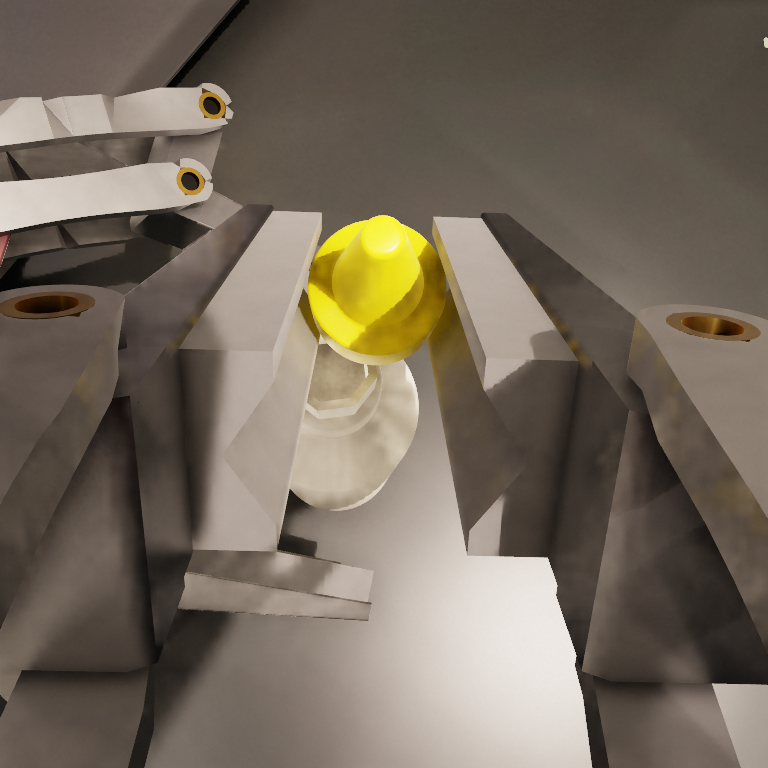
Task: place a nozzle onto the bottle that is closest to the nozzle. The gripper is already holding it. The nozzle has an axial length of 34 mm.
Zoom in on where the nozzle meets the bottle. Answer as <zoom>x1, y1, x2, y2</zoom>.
<zoom>160, 70, 550, 460</zoom>
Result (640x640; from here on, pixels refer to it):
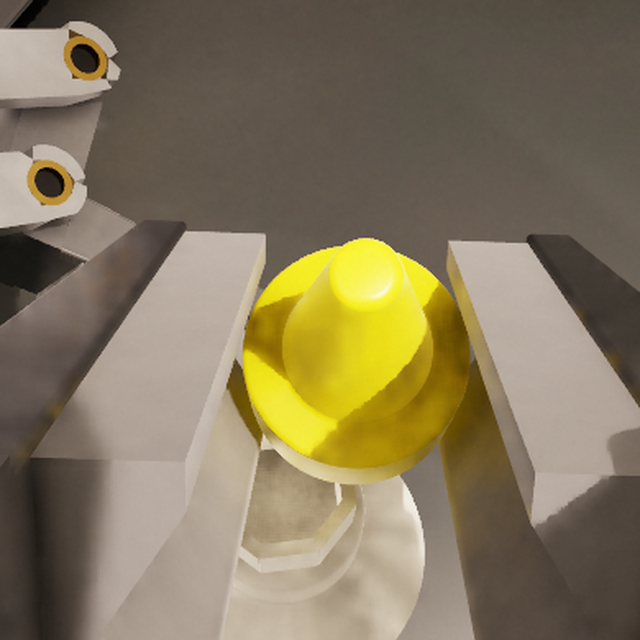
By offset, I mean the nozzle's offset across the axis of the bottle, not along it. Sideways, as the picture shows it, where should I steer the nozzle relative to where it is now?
Further left
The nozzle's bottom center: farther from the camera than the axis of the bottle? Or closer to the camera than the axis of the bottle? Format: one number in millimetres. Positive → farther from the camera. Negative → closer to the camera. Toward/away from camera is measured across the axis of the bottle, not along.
9.1
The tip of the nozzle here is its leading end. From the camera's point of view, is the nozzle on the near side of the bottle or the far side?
The far side.
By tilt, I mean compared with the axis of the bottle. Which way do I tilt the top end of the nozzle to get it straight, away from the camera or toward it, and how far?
Away from the camera, 5 degrees
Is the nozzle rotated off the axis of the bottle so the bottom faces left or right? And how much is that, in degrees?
Right, 1 degree
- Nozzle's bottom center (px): [353, 382]
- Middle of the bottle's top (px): [279, 483]
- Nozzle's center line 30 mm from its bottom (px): [364, 289]
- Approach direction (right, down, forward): [-0.06, 0.20, 0.98]
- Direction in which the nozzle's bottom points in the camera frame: [-0.04, 0.12, 0.99]
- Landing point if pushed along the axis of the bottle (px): [351, 398]
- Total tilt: 5 degrees
